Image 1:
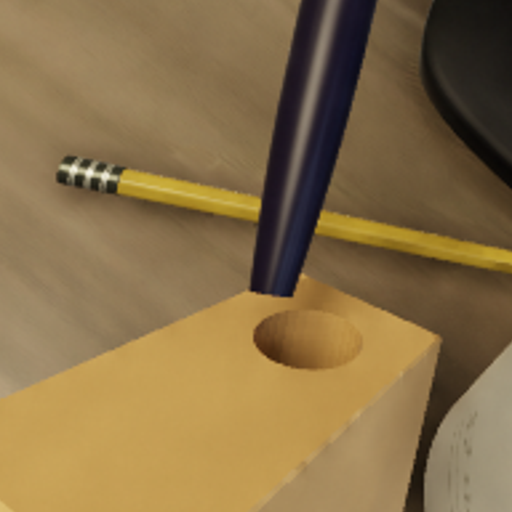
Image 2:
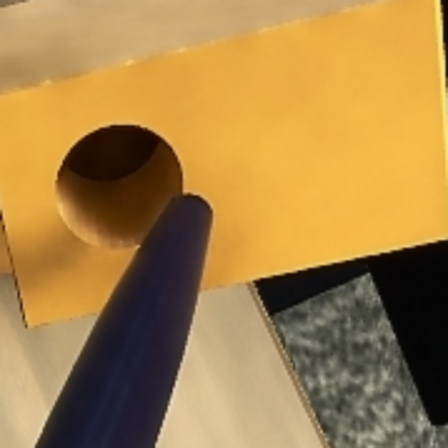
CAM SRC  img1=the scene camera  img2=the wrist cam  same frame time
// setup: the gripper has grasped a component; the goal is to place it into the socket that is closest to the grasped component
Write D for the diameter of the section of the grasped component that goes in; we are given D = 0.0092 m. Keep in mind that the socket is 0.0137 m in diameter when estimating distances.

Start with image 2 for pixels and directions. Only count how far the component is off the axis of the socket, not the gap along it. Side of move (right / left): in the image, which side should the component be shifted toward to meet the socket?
Left
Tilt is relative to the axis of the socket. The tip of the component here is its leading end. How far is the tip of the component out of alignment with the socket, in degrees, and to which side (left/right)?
21 degrees, right
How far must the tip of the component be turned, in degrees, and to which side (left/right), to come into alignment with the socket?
21 degrees, left
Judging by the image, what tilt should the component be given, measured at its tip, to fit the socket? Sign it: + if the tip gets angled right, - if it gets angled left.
-21°
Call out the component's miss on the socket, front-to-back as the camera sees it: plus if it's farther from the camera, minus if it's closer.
+2.7 mm
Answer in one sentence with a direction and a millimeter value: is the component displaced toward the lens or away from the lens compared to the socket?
It is displaced 2.7 mm away from the lens.
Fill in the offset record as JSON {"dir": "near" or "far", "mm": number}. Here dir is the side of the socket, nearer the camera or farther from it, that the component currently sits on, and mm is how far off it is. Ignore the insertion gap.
{"dir": "far", "mm": 2.7}
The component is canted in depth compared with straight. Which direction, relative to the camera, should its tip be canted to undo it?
Away from the camera
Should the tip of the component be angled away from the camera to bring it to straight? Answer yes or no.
yes
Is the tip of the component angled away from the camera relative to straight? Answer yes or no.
no
